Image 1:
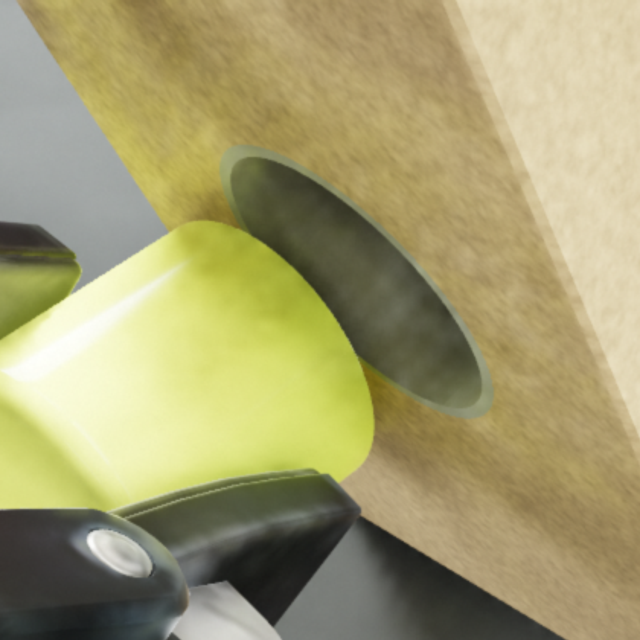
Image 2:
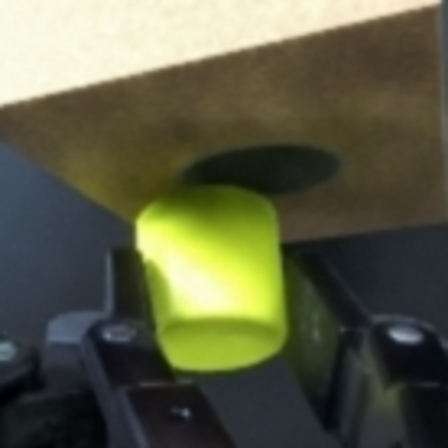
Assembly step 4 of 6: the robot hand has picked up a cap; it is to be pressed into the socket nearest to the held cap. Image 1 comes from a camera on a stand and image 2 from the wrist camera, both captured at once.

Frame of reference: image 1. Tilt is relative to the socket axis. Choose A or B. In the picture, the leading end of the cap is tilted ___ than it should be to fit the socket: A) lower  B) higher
A
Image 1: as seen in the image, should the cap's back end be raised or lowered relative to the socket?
it should be lowered.
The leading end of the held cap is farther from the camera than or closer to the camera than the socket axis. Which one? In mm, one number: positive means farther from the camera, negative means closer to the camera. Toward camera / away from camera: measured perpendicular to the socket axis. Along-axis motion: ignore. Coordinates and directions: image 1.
18
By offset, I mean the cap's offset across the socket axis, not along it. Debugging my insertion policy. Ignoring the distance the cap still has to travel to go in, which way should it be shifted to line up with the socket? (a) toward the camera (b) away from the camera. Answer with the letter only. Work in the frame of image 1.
a
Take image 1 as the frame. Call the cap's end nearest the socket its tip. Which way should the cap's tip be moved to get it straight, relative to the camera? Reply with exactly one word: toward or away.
toward
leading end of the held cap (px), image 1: (265, 352)
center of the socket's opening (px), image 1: (355, 288)
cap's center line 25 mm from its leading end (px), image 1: (78, 484)
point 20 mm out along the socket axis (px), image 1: (208, 434)
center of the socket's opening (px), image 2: (259, 174)
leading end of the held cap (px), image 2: (206, 224)
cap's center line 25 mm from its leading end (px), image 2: (212, 326)
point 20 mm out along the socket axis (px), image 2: (264, 270)
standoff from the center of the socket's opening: 6 mm
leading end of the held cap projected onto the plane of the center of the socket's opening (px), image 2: (204, 199)
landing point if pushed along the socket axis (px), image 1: (304, 314)
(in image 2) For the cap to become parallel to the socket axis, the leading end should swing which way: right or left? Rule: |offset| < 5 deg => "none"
none
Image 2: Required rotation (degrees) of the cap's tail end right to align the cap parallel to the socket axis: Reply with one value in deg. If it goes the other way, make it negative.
-1
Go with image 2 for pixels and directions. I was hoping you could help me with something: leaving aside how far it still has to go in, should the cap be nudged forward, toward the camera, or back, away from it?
forward
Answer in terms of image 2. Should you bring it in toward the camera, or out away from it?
In toward the camera
